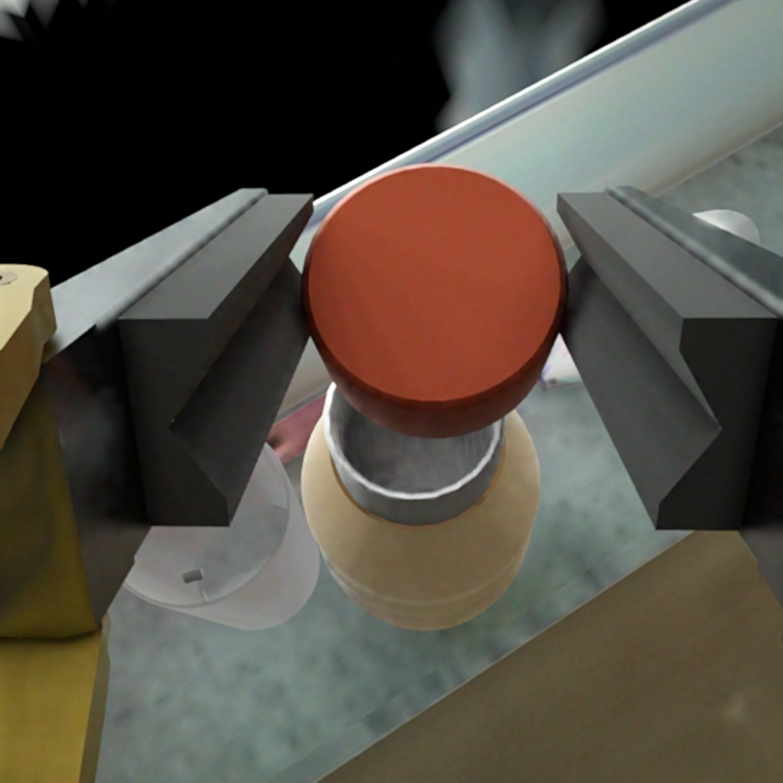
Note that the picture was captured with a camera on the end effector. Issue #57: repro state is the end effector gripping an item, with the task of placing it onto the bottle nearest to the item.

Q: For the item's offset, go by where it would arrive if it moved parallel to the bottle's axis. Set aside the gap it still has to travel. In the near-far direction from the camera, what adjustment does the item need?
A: Move it nearer the camera.

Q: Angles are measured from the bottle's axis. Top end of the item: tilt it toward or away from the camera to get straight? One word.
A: away

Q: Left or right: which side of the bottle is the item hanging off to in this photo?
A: right

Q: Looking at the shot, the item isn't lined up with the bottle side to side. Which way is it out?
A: Right

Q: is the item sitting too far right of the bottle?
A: yes
